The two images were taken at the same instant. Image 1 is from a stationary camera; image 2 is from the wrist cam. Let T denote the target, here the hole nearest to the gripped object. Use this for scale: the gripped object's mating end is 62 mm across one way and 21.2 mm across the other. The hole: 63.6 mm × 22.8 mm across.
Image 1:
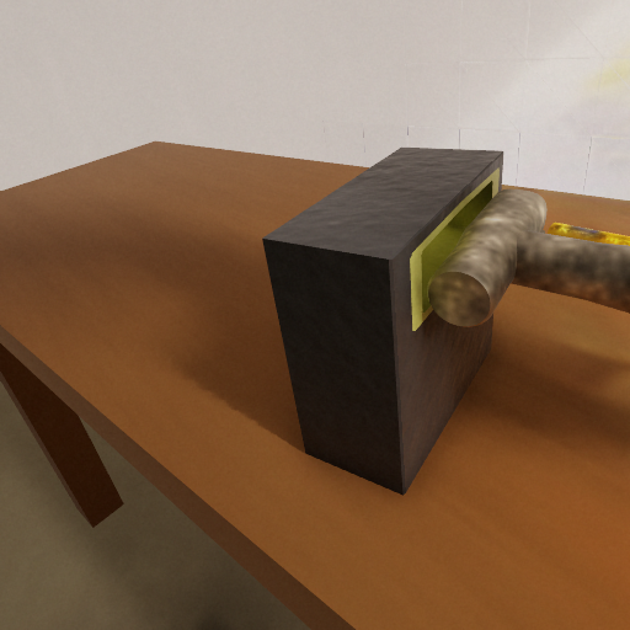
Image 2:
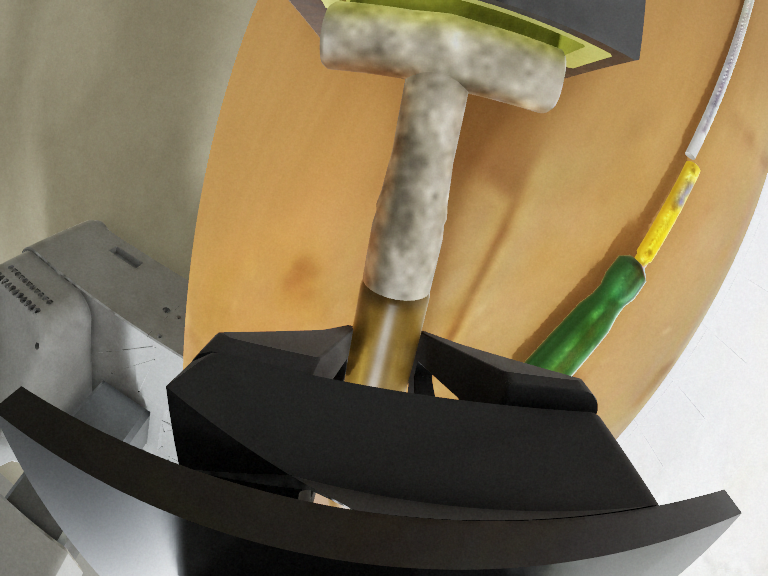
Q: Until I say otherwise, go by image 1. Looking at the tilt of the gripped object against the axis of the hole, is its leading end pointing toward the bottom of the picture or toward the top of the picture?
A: Up
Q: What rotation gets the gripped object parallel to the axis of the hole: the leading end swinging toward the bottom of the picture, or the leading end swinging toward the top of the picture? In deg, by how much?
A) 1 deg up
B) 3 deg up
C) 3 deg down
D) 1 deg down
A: C
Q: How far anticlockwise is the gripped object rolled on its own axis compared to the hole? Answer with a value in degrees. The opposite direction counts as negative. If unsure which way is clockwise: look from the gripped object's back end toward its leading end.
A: +1
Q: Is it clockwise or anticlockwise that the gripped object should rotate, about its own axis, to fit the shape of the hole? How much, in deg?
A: Clockwise, 1 deg
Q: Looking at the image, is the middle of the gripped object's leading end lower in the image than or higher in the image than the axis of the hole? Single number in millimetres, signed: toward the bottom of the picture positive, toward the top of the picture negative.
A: +1.6
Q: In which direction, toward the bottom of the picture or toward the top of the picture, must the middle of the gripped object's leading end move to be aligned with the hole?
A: Up
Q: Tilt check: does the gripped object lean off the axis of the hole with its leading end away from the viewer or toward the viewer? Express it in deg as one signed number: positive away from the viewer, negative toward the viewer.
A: -3
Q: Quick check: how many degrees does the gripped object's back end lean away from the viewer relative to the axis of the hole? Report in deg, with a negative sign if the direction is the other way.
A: +3
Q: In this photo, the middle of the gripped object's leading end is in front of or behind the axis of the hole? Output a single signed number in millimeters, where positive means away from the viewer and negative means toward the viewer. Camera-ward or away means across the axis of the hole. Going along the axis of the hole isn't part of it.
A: -2.6
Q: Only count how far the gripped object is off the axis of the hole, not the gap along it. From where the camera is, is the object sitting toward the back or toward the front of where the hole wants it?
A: front
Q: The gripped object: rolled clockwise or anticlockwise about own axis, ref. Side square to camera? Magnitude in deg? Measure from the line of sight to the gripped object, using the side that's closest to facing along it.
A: Anticlockwise, 29 deg
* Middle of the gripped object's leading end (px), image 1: [459, 245]
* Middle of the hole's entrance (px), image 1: [460, 240]
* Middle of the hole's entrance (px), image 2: [462, 16]
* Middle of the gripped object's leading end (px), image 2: [450, 16]
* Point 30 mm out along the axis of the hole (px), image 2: [440, 117]
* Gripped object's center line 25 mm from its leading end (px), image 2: [433, 101]
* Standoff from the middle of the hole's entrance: 0.7 mm
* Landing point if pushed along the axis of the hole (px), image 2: [450, 14]
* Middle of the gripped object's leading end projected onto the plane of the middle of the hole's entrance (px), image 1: [457, 245]
